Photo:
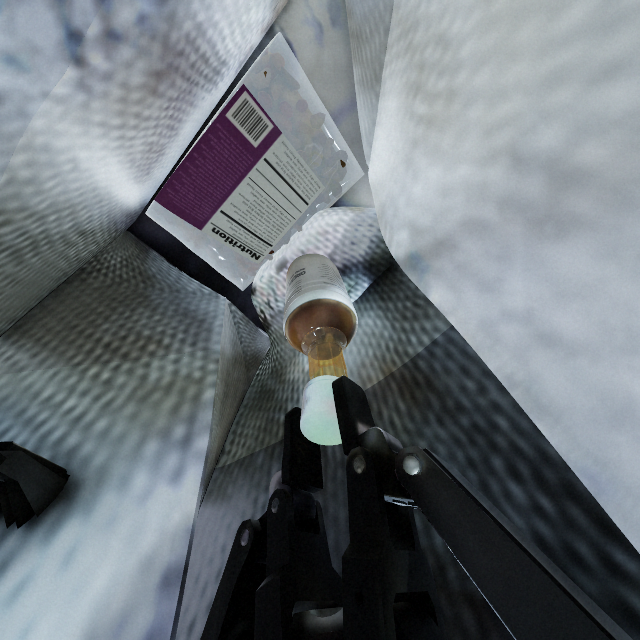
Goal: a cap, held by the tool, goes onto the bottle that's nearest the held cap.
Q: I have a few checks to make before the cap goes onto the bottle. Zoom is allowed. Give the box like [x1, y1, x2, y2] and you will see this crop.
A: [250, 360, 350, 460]
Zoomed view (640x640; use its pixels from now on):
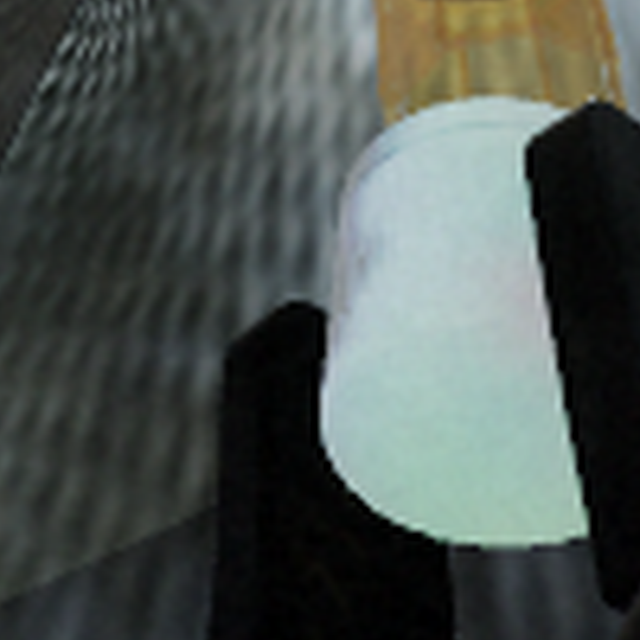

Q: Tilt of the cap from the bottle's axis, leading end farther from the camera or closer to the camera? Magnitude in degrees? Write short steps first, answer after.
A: If it were straight, the cap would be seen about 55° from end-on
It's seen about 49° from end-on
Its back end leans 55 - 49 = 6° closer to the camera, so its leading end points farther from the camera
Final answer: farther, 6 deg

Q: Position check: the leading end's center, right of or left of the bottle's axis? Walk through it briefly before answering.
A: Leading end at (495, 213), bottle at (506, 115)
Gap along the axis ≈ 8.4 mm
Pushed straight on, it lands at (485, 142)
Its miss has a component of 24.2 px left
Scale that way ≈ 9.85 px/mm
Offset = 24.2 / 9.85 = 2.5 mm
Final answer: left

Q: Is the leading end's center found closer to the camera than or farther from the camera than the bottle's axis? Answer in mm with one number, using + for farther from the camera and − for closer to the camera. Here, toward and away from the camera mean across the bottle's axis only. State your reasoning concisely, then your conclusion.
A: Leading end at (495, 213), bottle at (506, 115)
Gap along the axis ≈ 8.4 mm
Pushed straight on, it lands at (485, 142)
Its miss has a component of 24.3 px farther from the camera
Scale that way ≈ 6.39 px/mm
Offset = 24.3 / 6.39 = 3.8 mm
Final answer: 3.8
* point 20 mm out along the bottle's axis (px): (533, 294)
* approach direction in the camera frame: [-0.08, -0.57, 0.81]
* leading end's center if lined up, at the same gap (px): (517, 185)
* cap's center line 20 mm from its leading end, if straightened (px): (521, 414)
